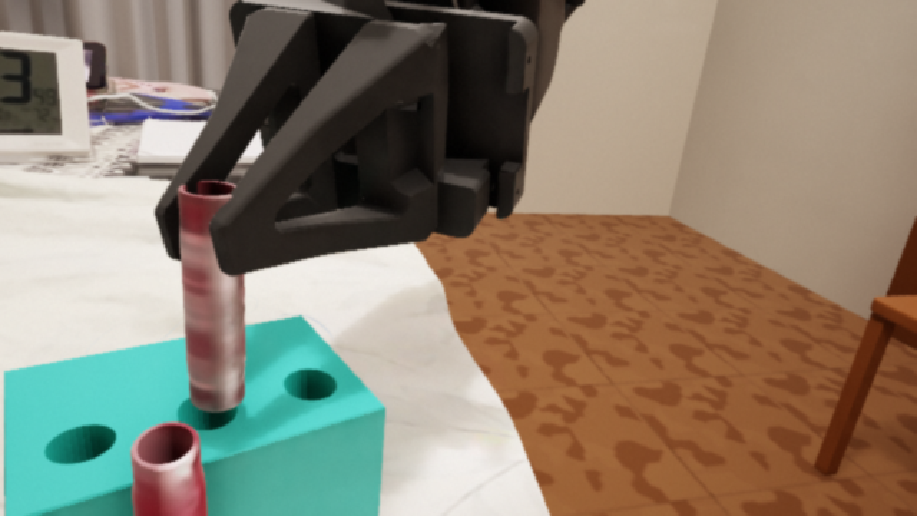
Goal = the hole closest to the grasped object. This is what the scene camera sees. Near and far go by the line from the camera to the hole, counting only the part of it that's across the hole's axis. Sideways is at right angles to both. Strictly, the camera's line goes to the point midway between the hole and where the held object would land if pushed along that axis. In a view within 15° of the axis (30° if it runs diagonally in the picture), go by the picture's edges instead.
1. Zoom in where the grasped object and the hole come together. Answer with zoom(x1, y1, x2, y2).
zoom(30, 196, 350, 516)
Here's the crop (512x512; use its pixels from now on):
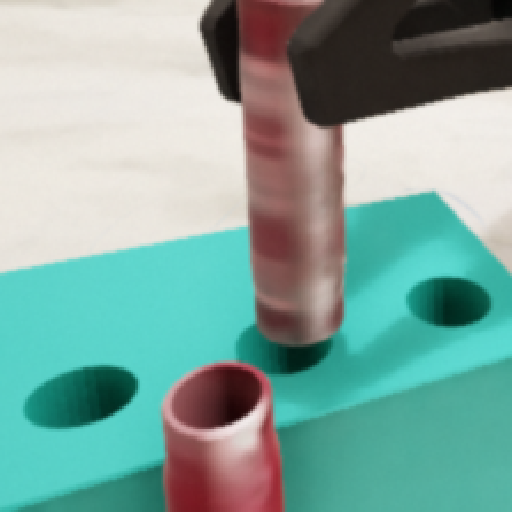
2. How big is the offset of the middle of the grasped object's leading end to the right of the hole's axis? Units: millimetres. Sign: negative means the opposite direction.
2.6
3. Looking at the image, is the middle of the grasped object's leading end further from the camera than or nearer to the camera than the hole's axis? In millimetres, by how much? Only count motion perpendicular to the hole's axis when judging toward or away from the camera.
0.0 mm
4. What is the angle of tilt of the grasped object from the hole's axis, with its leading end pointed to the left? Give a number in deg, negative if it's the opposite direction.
0.6
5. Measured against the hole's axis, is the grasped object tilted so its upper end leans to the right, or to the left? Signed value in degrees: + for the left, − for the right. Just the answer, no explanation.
-0.6
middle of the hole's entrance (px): (284, 343)
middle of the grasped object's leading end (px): (300, 320)
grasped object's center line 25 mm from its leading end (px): (295, 185)
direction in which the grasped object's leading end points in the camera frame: [-0.12, 0.92, 0.36]
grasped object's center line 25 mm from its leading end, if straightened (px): (293, 184)
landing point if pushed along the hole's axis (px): (301, 340)
